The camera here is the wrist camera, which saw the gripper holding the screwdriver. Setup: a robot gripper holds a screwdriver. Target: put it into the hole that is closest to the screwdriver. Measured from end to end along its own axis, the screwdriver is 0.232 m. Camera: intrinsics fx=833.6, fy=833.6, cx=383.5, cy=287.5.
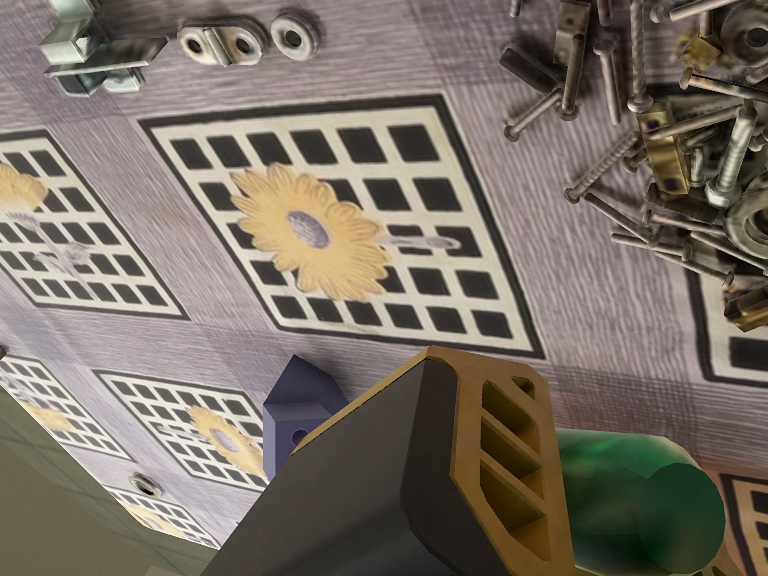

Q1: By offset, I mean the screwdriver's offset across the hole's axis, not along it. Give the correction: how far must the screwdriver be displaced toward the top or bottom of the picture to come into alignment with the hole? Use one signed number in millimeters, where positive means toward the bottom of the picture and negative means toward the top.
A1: +3.9 mm
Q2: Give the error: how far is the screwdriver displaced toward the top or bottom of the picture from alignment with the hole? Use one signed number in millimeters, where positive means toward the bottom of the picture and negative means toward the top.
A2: -3.9 mm
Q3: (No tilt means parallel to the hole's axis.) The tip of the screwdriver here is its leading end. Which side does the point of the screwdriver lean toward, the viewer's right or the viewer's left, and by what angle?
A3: The viewer's left, 3°
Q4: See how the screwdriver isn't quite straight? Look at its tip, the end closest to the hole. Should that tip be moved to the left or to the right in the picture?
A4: Right
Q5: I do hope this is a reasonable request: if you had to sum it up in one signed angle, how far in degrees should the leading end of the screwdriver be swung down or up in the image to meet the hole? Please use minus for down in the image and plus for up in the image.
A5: +11°
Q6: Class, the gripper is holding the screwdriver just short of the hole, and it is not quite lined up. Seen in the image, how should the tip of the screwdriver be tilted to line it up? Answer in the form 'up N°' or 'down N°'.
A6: up 11°
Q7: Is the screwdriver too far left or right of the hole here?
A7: left
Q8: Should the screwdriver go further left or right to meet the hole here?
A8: right
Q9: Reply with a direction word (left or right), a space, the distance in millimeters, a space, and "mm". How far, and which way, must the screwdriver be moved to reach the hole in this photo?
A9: right 1.0 mm
